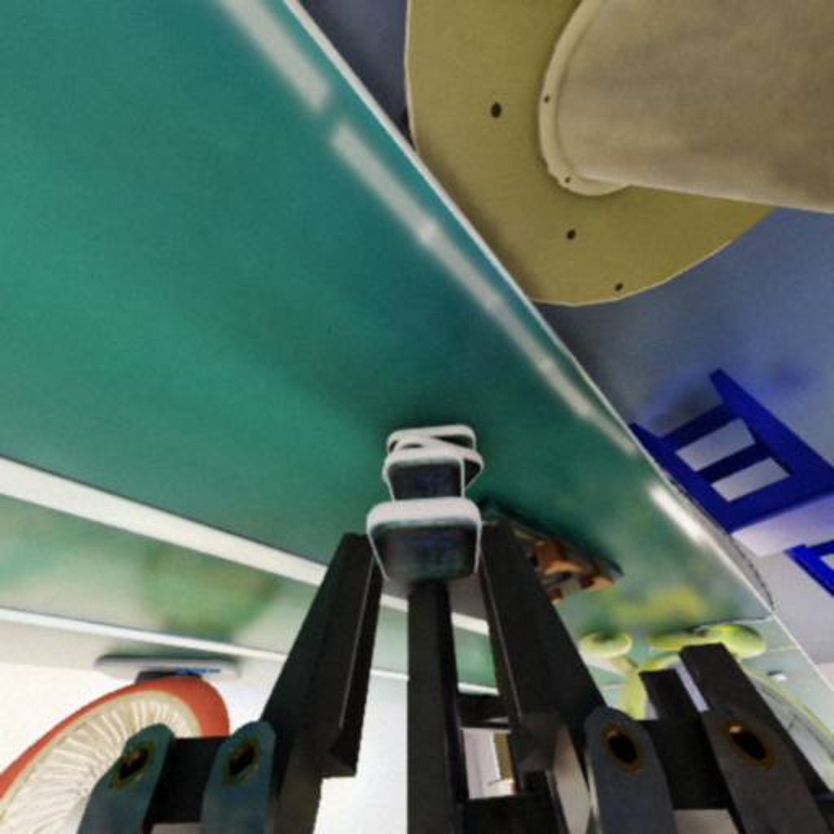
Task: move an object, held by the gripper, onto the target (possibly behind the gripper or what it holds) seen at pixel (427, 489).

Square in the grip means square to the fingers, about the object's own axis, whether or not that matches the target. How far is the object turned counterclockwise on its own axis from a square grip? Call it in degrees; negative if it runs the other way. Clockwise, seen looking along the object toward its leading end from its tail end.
-0.1
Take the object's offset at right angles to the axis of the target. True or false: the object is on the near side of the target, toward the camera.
True
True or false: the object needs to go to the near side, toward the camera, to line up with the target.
False
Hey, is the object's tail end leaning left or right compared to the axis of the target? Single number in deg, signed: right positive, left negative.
-0.4
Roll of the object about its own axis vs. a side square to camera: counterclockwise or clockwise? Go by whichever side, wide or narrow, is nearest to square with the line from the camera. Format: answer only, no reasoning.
Counterclockwise
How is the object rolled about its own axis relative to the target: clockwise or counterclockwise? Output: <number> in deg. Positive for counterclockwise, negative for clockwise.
-1.2
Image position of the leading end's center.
(425, 527)
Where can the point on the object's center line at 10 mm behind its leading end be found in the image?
(427, 553)
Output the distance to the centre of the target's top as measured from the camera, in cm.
15.6 cm
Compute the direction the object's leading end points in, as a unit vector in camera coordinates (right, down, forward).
[-0.02, -0.65, 0.76]
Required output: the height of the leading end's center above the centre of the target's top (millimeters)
30.6 mm
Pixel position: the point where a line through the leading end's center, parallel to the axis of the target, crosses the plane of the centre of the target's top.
(422, 464)
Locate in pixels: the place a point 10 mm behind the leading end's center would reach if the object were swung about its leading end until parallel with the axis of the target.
(427, 553)
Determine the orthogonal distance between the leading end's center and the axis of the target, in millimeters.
19.3 mm
